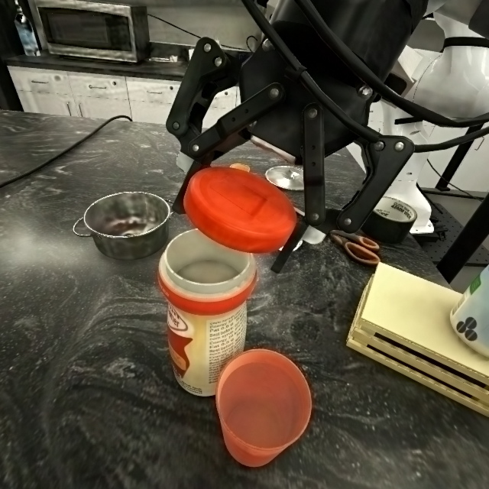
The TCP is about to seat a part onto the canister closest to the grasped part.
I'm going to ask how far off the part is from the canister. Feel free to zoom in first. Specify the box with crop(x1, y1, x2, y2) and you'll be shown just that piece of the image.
crop(130, 110, 380, 360)
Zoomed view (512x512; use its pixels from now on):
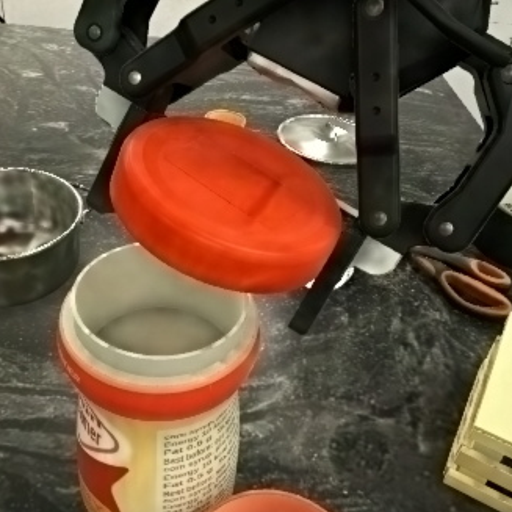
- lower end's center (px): (223,212)
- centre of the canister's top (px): (161,293)
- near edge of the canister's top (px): (154,359)
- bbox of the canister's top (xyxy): [71, 240, 248, 359]
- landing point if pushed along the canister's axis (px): (215,298)
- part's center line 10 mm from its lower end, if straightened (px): (225,185)

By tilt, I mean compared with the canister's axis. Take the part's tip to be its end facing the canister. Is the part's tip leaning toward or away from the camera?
It's leaning away from the camera.

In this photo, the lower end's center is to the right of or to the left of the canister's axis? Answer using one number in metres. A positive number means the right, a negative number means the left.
0.020

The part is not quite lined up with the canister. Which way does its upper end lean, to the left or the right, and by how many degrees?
To the right, 15°

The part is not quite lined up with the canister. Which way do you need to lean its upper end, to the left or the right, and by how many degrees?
To the left, 15°

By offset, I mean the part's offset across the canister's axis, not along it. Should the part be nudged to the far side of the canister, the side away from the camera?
Yes

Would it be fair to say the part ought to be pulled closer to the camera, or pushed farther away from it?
pushed
